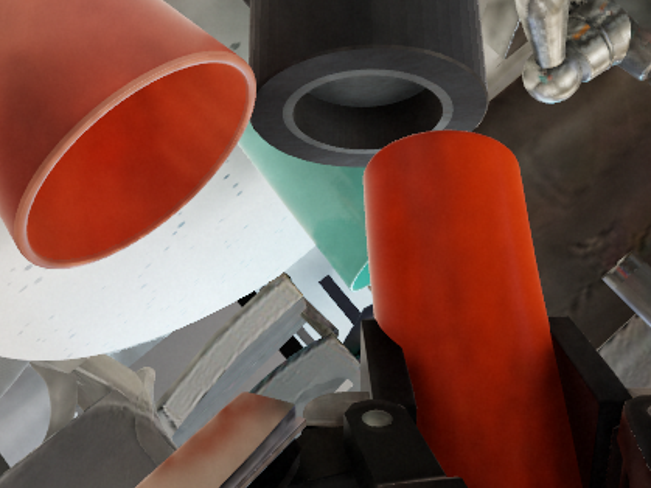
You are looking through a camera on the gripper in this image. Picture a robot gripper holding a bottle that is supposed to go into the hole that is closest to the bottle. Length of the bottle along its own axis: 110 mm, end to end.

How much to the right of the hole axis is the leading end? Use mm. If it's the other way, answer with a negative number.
16
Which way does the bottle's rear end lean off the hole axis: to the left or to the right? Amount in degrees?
0 deg
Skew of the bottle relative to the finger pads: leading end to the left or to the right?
Right
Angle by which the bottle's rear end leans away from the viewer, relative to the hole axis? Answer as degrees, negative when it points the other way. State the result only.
-8
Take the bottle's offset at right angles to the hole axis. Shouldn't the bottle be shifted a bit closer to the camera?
No
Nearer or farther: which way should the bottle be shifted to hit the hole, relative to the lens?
Farther
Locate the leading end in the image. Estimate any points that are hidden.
[439, 172]
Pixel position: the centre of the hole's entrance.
[367, 115]
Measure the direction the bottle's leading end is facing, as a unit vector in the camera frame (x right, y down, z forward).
[0.01, -0.88, 0.47]
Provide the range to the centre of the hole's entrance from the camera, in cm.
19.9 cm
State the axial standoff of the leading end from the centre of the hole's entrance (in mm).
19 mm
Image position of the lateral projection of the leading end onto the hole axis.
[370, 187]
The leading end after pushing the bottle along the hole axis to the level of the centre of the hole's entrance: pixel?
[434, 97]
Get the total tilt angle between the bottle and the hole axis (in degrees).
8 deg
